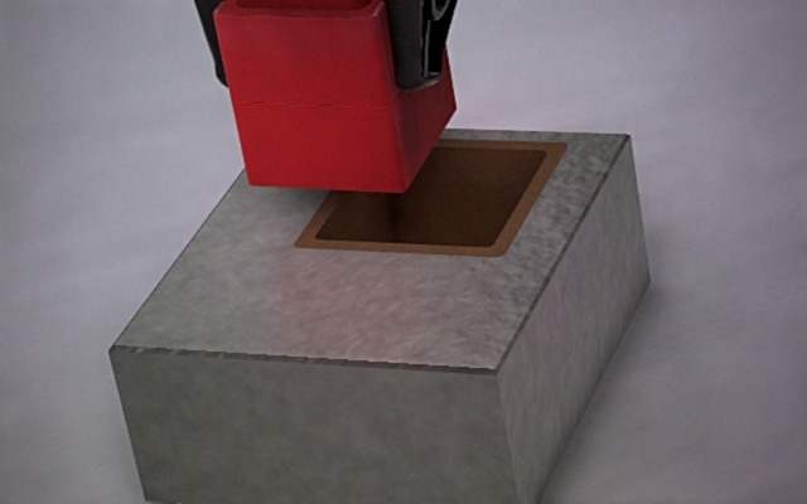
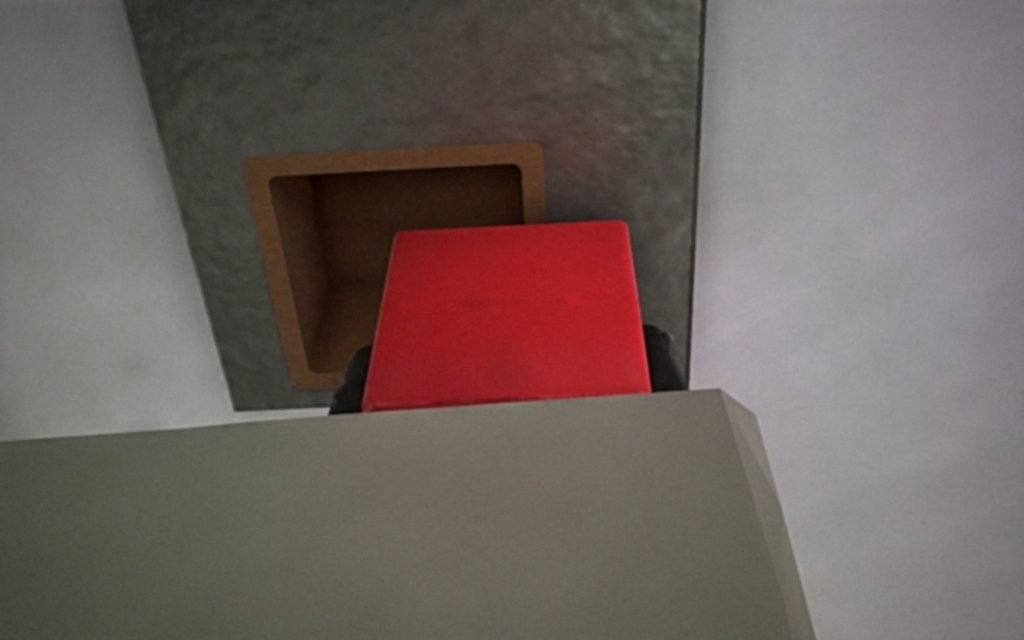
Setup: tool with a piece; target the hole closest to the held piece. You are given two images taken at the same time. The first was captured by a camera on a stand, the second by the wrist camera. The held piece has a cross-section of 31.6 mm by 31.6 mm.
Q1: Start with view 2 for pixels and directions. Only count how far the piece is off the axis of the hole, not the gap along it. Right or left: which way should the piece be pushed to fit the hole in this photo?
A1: It should be pushed to the left.

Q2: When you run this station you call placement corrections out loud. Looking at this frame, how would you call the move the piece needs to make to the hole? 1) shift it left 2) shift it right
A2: 1

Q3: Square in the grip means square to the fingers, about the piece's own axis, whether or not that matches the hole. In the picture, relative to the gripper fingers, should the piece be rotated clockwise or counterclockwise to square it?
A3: It should be rotated counterclockwise.

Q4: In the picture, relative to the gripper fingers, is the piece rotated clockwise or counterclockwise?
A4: It's rotated clockwise.

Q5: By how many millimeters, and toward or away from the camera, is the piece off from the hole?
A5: 1.2 mm away from the camera.

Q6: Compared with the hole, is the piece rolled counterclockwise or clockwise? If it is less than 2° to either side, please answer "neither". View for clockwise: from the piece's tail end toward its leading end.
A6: neither

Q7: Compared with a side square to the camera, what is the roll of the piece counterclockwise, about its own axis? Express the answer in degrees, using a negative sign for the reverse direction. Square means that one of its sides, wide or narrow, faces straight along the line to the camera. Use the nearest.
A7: 4.3
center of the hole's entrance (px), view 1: [432, 194]
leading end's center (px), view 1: [353, 145]
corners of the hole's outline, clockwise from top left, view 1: [377, 144], [549, 150], [491, 247], [312, 239]
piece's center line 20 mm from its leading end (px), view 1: [336, 52]
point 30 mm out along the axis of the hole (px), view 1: [407, 52]
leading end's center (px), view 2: [517, 321]
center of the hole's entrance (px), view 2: [408, 275]
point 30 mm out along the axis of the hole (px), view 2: [390, 410]
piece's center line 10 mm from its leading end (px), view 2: [516, 364]
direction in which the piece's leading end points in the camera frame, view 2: [0.01, -0.58, 0.81]
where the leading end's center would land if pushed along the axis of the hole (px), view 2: [517, 289]
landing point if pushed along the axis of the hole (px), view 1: [360, 182]

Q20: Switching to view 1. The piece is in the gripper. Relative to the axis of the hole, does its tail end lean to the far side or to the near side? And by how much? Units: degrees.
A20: near side, 1.2°
